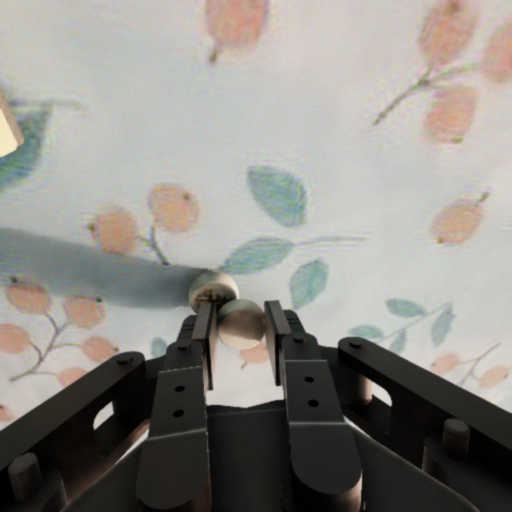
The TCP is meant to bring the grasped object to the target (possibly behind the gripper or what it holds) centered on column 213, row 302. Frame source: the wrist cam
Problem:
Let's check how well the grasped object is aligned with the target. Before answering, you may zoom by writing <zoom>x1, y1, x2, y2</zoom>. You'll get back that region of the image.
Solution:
<zoom>160, 230, 320, 390</zoom>
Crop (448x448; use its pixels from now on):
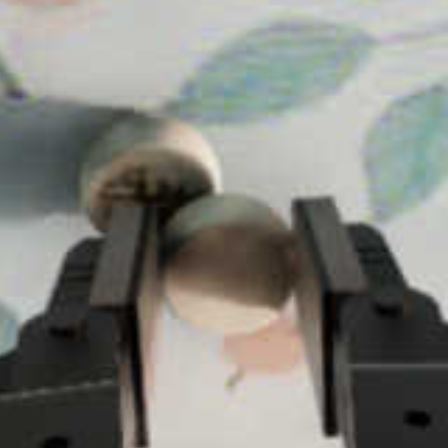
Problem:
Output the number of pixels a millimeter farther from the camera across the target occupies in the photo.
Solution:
4.5
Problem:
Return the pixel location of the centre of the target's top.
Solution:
(150, 202)
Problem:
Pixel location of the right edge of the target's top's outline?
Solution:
(218, 202)
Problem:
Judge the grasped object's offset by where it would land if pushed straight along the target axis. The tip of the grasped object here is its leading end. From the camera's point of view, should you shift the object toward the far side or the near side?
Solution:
The near side
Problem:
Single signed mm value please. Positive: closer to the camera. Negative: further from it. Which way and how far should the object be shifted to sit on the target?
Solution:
8.6
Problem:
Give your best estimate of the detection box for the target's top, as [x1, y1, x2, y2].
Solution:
[82, 146, 218, 253]
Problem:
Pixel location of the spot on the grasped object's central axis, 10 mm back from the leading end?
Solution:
(227, 281)
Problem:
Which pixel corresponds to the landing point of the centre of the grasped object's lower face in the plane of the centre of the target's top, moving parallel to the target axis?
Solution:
(225, 239)
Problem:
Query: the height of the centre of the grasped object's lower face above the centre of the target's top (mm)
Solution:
2.1 mm
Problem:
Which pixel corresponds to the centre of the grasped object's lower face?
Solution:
(225, 247)
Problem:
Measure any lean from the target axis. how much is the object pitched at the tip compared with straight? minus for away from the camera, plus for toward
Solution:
-6°
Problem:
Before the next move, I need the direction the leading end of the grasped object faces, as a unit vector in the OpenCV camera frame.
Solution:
[-0.07, -0.41, 0.91]
